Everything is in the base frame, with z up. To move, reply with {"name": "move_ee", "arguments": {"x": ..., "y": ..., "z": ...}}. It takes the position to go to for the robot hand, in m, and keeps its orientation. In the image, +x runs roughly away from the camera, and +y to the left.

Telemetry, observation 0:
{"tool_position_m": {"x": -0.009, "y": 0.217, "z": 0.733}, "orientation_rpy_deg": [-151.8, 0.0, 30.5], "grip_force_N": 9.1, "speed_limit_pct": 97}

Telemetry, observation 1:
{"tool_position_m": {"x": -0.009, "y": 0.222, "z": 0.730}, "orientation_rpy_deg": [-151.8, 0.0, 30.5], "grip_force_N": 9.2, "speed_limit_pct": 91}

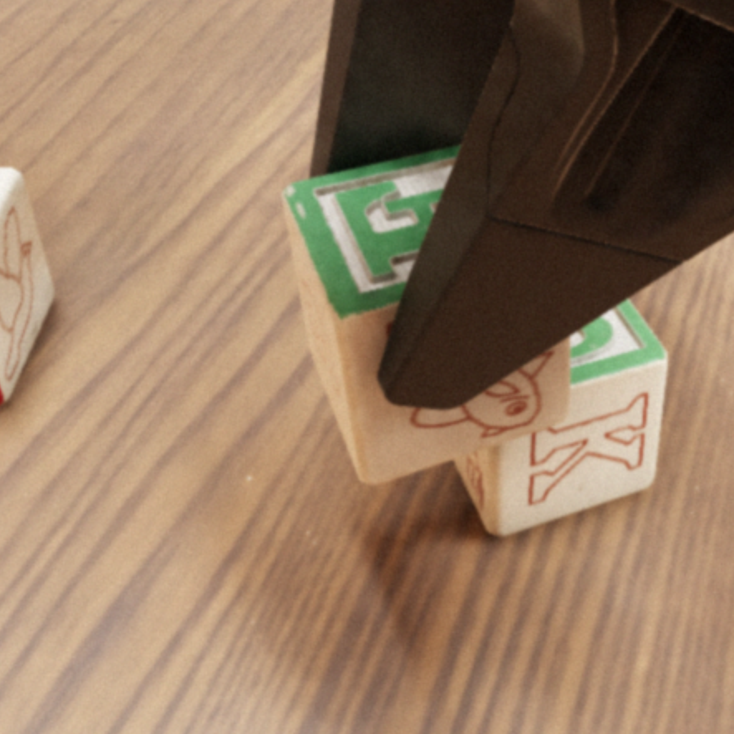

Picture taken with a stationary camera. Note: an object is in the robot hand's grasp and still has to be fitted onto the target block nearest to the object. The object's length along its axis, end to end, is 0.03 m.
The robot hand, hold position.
{"name": "move_ee", "arguments": {"x": -0.009, "y": 0.222, "z": 0.730}}
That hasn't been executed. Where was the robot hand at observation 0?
{"x": -0.009, "y": 0.217, "z": 0.733}
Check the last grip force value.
9.2 N
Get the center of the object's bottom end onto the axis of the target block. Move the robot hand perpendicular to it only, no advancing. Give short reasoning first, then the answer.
Now at {"x": -0.009, "y": 0.222, "z": 0.730}
Move by {"x": 0.019, "y": -0.014, "z": 0.000}
x: -0.009 + 0.019 = 0.010
y: 0.222 - 0.014 = 0.208
z: 0.730 + 0.000 = 0.730
So: {"name": "move_ee", "arguments": {"x": 0.010, "y": 0.208, "z": 0.730}}
